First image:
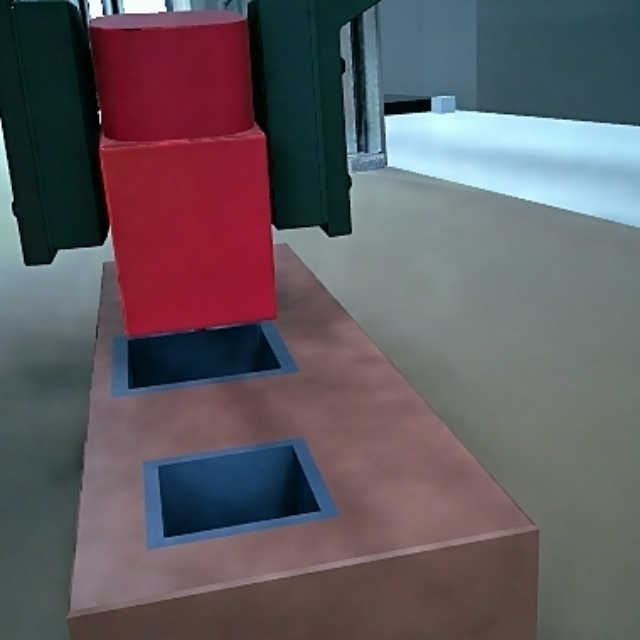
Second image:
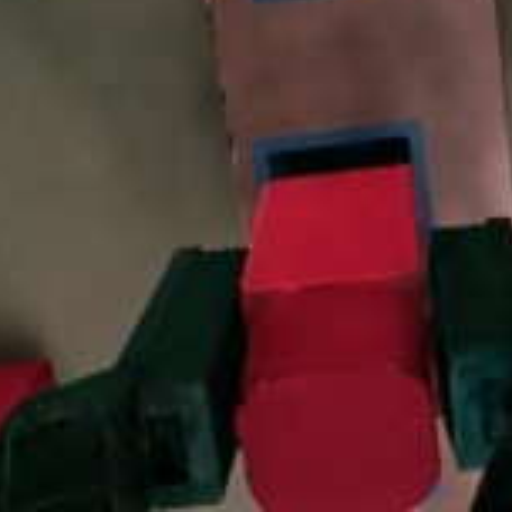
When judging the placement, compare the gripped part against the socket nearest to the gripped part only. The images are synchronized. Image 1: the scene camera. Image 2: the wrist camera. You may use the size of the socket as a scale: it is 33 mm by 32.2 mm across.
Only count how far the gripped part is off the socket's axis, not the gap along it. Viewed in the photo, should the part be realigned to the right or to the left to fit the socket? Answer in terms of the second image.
Left

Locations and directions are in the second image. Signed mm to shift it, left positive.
0.8 mm

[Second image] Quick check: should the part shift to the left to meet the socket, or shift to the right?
It should shift to the left.

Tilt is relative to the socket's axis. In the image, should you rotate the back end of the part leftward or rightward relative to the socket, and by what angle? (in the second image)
Leftward, 2°

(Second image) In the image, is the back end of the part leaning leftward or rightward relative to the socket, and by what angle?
Rightward, 2°

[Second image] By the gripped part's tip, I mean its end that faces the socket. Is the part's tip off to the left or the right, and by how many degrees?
The left, 2°

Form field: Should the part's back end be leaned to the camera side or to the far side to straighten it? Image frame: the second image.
The back end should be leaned 7° to the camera side.

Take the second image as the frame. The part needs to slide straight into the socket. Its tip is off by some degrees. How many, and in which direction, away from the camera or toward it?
7 degrees, toward the camera.
